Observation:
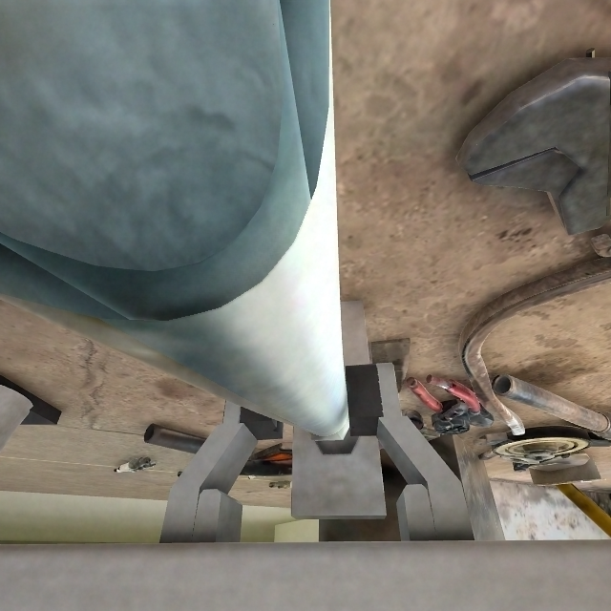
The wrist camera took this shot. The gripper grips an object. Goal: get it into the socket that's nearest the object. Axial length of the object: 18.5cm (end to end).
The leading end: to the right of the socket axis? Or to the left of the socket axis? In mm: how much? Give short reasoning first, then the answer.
Leading end at (328, 415), socket at (335, 429)
Gap along the axis ≈ 24.9 mm
Pushed straight in, it lands at (331, 430)
Its miss has a component of 3.9 px to the left
Scale that way ≈ 1.75 px/mm
Offset = 3.9 / 1.75 = 2.2 mm
Answer: left, 2.2 mm
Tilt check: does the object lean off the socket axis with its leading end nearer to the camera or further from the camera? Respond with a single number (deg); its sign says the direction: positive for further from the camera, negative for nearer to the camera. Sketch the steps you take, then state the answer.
Leading end at (328, 415)
50 mm back along its center line: (321, 404)
If it were straight, that would be at (319, 375)
The difference has a component of 27.7 px nearer to the camera
At about 2.41 px/mm, that's 27.7 / 2.41 = 11.5 mm
Its back end leans asin(11.5 / 50) = 13° that way, so its leading end points further from the camera
Answer: +13
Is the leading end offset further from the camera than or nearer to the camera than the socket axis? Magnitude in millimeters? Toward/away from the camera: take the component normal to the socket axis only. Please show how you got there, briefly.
Leading end at (328, 415), socket at (335, 429)
Gap along the axis ≈ 24.9 mm
Pushed straight in, it lands at (331, 430)
Its miss has a component of 0.3 px nearer to the camera
Scale that way ≈ 1.78 px/mm
Offset = 0.3 / 1.78 = 0.2 mm
Answer: nearer, 0.2 mm
